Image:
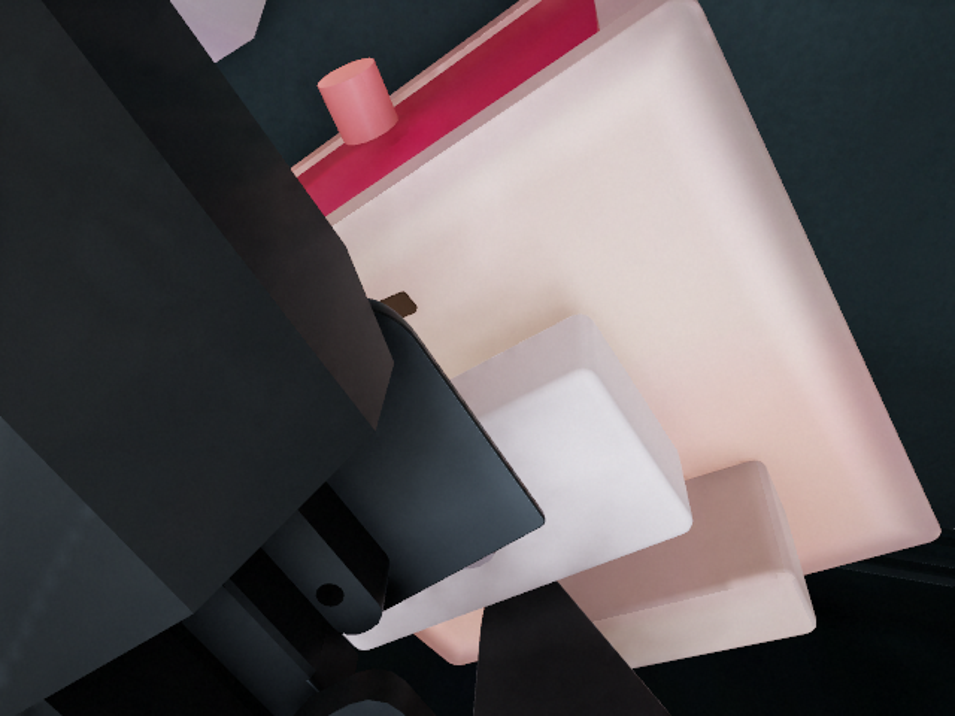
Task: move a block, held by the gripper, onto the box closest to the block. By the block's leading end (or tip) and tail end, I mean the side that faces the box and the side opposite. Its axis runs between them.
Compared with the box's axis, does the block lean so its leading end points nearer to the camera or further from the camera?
Further
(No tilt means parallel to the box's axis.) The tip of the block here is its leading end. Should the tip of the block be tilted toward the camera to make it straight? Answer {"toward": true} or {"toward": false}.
{"toward": true}
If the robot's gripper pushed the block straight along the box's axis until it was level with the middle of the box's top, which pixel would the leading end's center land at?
[478, 402]
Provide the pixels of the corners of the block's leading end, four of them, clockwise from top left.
[274, 467], [585, 305], [682, 455], [382, 579]
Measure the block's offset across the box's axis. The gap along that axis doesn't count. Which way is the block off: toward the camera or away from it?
Toward the camera, 17.1 mm.
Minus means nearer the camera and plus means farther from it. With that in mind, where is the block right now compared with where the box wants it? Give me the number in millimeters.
-17.1 mm
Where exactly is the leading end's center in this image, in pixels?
[469, 461]
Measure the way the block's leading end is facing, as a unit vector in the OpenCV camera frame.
[0.10, -0.51, 0.85]
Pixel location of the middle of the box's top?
[527, 458]
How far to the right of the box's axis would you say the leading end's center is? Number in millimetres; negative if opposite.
-13.1
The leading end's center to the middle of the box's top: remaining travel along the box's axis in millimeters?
18.8 mm
